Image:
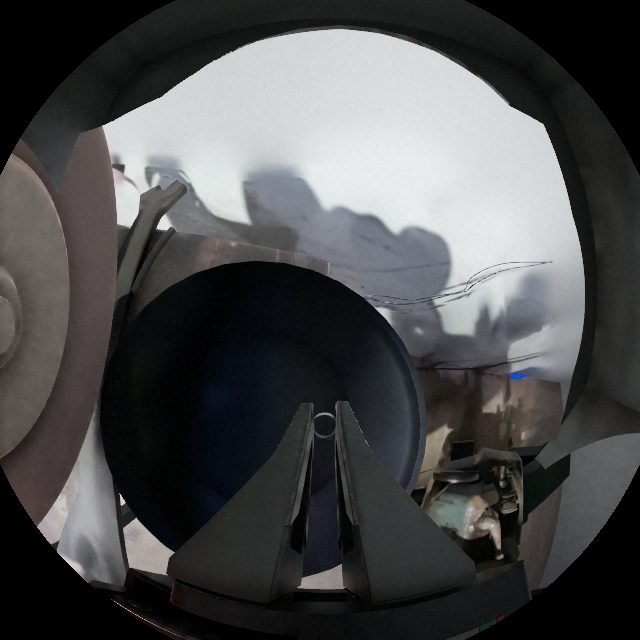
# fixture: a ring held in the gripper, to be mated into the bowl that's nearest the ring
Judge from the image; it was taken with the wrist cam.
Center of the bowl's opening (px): (267, 425)
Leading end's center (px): (324, 425)
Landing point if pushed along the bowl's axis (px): (315, 424)
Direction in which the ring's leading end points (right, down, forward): [0.02, 0.22, 0.98]
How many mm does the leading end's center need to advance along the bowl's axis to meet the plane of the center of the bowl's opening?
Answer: Unclear from nearly end-on: about 6 to 20 mm. A side view would settle it.
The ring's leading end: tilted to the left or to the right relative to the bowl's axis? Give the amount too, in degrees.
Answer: Right, 16 degrees
